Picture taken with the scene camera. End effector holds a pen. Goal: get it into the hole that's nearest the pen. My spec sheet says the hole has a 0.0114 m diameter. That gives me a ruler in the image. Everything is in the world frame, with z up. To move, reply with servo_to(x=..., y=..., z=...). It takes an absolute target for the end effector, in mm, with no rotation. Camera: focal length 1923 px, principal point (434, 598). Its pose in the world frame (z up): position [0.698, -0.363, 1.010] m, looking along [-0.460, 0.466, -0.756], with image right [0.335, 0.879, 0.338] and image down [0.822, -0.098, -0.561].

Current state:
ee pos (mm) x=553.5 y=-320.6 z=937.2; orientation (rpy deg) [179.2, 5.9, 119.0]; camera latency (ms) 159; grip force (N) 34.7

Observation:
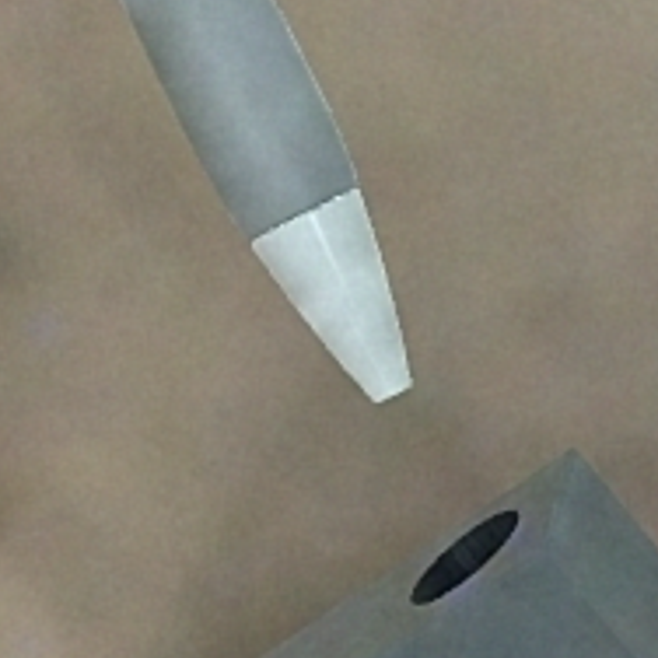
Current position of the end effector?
x=553.5 y=-320.6 z=937.2

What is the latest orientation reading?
[179.2, 5.9, 119.0]

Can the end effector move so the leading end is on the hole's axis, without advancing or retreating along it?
servo_to(x=555.6, y=-324.1, z=935.5)

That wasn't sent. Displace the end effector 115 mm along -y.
servo_to(x=553.5, y=-435.6, z=937.2)
